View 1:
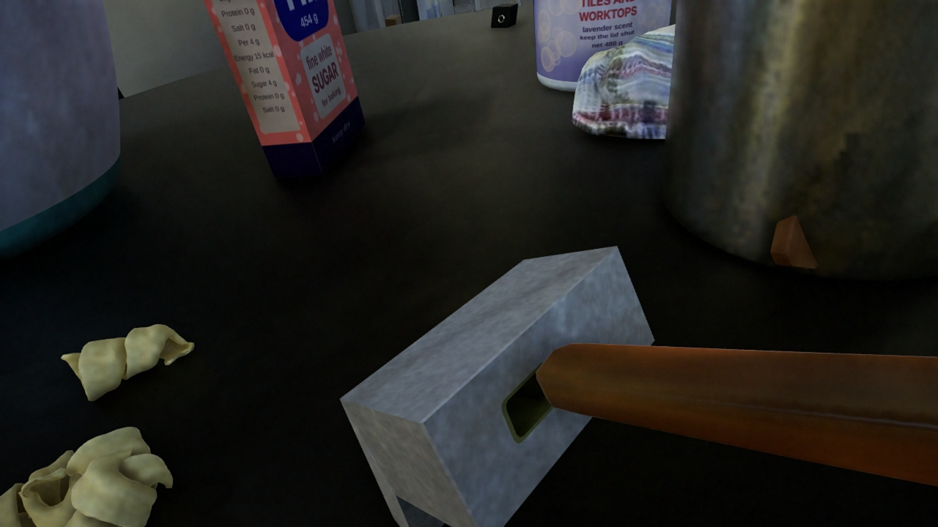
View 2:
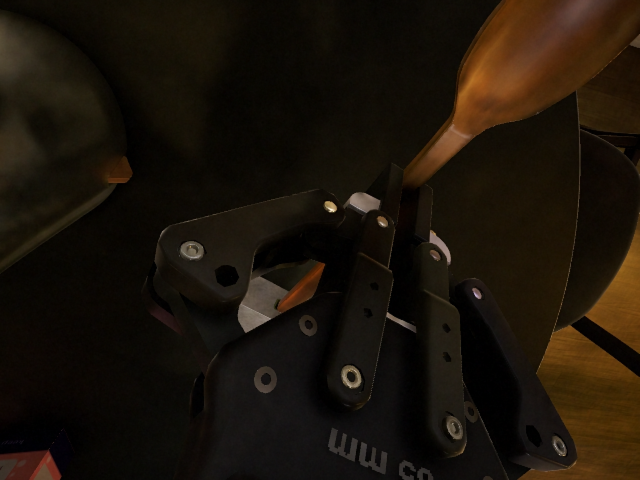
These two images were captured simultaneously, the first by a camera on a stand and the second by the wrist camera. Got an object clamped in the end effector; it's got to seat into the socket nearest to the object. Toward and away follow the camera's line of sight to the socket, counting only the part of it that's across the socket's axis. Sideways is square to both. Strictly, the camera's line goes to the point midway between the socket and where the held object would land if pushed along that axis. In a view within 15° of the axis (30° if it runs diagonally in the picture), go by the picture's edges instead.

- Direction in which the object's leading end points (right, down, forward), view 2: [-0.48, 0.55, 0.68]
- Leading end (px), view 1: (549, 373)
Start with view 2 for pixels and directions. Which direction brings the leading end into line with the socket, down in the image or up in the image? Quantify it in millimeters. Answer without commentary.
0.5 mm up
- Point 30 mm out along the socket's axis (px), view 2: (303, 288)
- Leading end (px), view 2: (283, 310)
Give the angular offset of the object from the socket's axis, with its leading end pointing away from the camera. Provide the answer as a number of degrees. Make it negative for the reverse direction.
-1.1
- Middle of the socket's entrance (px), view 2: (284, 307)
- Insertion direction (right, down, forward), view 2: [-0.48, 0.54, 0.70]
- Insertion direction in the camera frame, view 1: [-0.61, 0.10, 0.79]
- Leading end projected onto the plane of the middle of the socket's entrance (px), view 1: (525, 370)
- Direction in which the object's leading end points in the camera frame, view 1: [-0.62, 0.08, 0.78]
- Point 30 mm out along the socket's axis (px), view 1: (679, 427)
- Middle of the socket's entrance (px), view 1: (532, 401)
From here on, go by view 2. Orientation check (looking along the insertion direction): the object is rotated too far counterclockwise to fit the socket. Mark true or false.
True
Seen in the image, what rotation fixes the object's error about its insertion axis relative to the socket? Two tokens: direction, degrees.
clockwise 6.4
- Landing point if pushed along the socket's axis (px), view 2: (279, 313)
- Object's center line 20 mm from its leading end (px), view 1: (648, 385)
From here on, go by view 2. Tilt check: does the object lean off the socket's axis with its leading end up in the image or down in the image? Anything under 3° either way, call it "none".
none
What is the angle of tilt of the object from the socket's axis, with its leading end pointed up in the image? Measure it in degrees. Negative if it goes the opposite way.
-0.8
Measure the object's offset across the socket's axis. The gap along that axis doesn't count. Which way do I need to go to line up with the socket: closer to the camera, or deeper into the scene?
Deeper into the scene.
